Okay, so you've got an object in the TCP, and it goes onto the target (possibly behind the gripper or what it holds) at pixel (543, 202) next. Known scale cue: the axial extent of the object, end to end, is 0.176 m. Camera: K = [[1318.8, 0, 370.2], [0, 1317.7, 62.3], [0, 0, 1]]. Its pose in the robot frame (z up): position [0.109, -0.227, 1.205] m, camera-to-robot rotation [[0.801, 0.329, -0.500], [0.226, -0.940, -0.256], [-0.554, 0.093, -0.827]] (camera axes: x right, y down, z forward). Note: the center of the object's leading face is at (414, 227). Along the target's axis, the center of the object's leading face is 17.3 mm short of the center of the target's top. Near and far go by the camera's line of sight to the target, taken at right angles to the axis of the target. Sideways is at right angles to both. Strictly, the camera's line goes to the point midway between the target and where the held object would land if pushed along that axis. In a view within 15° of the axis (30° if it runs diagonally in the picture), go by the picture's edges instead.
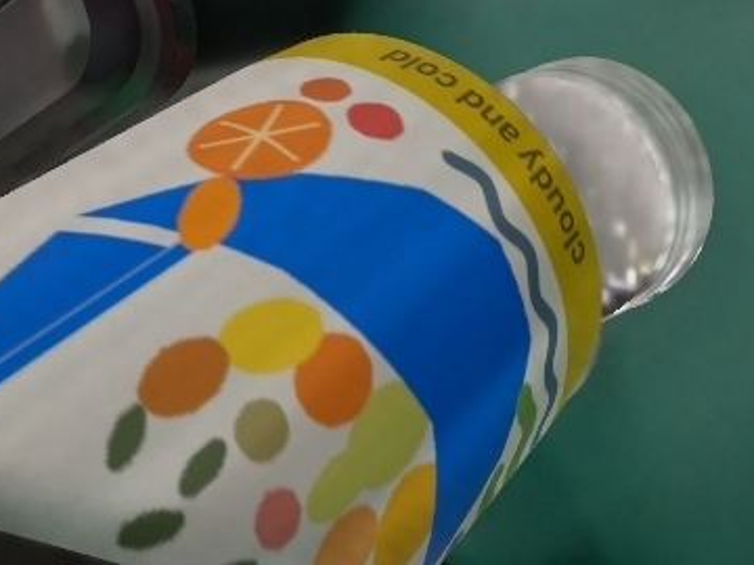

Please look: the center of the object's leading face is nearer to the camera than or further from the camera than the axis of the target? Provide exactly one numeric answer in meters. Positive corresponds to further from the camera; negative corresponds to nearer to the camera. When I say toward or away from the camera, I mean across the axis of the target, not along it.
0.0119

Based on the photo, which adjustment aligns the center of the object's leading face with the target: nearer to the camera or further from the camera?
nearer

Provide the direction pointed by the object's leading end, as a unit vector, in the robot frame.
[-0.04, 0.27, -0.96]

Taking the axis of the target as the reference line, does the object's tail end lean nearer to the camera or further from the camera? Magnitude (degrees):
further, 8 degrees

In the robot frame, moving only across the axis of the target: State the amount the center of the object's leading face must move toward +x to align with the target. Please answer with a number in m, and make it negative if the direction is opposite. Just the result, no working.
0.0112

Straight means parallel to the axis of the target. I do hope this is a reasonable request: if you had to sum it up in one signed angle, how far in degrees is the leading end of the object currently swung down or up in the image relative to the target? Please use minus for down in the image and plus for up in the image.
+13°

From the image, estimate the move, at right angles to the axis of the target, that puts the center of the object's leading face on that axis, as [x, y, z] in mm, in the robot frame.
[11.2, 5.3, 0.0]

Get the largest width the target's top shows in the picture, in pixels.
258 px

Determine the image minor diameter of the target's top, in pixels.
225 px

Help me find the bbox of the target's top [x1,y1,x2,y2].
[434, 75, 665, 328]

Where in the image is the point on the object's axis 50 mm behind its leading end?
(186, 417)

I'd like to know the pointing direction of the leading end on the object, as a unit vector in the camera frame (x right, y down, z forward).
[0.56, -0.35, 0.75]

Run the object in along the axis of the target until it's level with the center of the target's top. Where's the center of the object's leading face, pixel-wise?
(472, 206)
